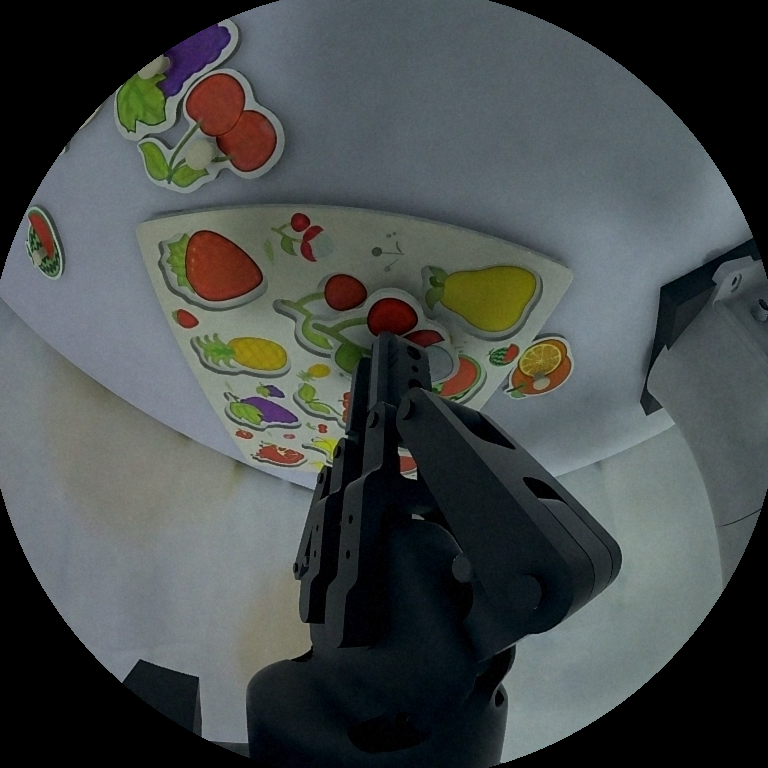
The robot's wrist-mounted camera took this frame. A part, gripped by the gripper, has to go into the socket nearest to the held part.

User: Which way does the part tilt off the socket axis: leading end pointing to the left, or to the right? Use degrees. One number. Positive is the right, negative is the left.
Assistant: -1
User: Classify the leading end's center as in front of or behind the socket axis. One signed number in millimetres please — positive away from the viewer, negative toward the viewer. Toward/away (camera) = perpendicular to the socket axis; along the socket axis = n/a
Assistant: -4.1
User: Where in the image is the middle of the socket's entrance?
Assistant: [346, 329]
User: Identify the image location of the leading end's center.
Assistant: [389, 347]
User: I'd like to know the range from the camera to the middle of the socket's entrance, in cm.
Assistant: 14.5 cm
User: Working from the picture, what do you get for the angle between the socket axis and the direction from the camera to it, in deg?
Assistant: 41
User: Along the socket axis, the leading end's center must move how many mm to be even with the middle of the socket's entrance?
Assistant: 15.8 mm
